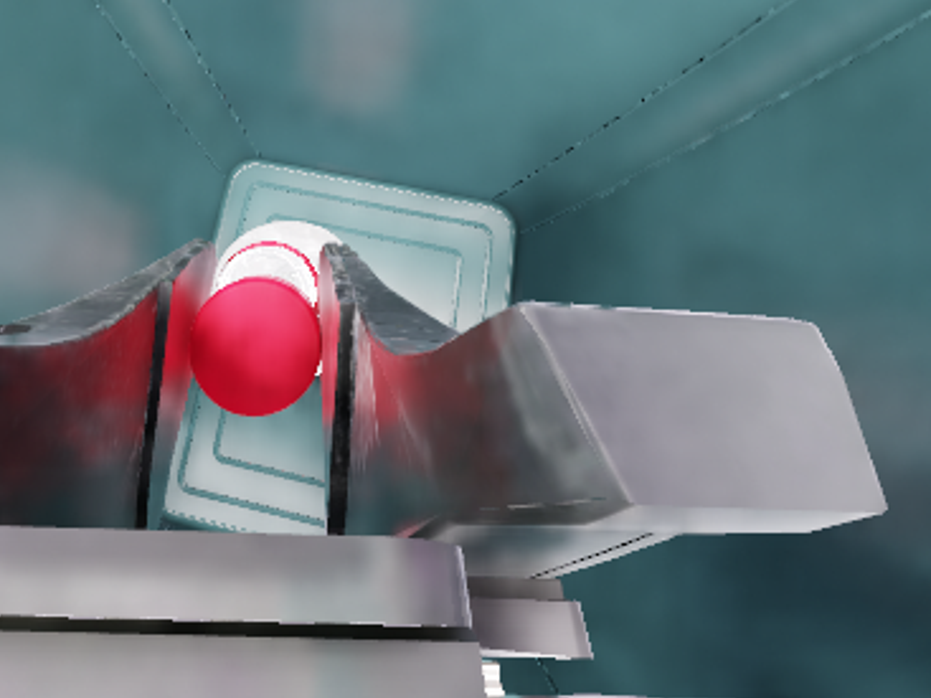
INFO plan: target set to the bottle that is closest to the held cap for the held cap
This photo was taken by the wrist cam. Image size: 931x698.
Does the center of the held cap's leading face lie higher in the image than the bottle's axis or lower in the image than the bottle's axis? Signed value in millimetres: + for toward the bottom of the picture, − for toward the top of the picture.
11.1
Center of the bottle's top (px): (260, 293)
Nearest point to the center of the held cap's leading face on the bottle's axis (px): (258, 292)
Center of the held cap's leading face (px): (260, 337)
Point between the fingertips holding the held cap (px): (267, 229)
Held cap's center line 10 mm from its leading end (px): (256, 344)
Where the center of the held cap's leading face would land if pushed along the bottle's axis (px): (262, 336)
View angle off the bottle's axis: 9°
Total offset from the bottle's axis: 11.1 mm
